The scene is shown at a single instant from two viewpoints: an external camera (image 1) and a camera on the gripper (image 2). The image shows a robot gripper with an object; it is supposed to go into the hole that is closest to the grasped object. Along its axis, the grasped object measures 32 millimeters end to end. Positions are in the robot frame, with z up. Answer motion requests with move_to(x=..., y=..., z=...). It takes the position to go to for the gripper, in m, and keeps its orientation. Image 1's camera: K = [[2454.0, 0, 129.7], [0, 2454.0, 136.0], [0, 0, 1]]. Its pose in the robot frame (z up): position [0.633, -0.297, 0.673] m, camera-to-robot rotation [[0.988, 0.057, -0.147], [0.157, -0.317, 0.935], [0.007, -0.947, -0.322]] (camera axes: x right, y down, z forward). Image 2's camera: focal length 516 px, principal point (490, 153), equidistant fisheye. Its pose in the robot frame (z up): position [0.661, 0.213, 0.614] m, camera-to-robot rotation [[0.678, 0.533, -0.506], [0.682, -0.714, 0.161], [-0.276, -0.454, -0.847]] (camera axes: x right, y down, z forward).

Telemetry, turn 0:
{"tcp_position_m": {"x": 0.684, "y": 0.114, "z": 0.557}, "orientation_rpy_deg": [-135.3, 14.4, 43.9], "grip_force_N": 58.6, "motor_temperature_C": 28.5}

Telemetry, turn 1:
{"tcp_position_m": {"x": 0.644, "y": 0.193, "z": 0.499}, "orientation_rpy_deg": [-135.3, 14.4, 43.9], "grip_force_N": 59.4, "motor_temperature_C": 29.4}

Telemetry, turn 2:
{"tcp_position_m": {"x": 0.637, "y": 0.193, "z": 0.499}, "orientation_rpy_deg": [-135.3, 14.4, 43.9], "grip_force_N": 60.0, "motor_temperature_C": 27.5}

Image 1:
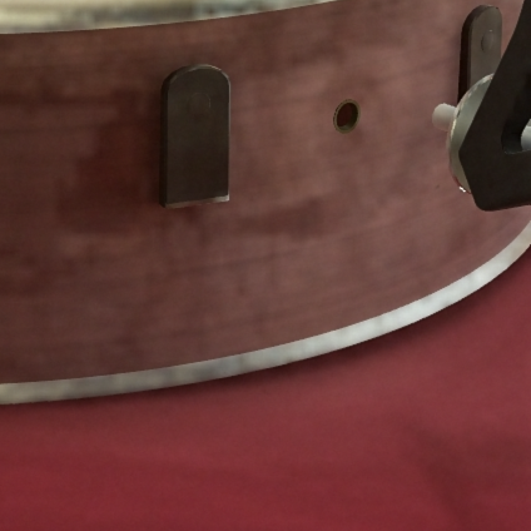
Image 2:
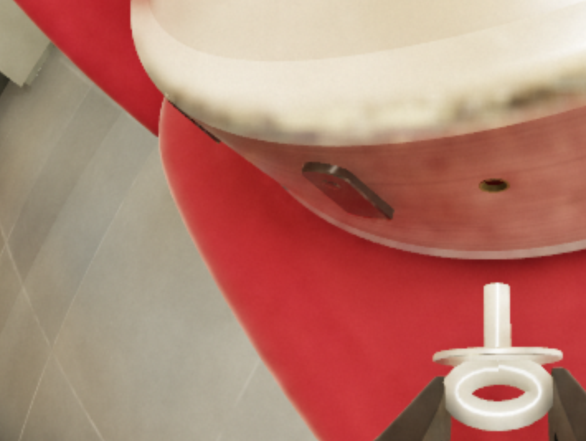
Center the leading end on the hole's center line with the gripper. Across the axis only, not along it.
move_to(x=0.636, y=0.192, z=0.492)
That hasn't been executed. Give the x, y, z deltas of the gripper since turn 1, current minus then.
{"x": -0.007, "y": 0.000, "z": 0.000}
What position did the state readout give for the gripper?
{"x": 0.637, "y": 0.193, "z": 0.499}
